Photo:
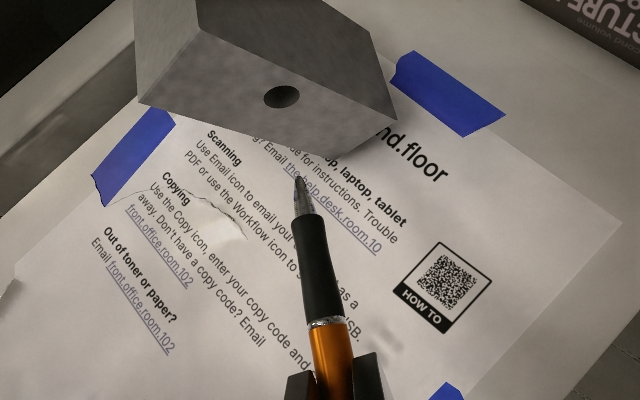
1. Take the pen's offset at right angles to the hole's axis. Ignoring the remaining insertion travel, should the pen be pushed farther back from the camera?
No.
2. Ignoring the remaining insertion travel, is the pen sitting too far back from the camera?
Yes.
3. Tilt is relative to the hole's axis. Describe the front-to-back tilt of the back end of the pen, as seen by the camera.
Leaning toward the camera
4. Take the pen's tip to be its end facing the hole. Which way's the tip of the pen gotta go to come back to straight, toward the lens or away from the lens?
Toward
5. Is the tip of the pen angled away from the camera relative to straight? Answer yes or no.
yes
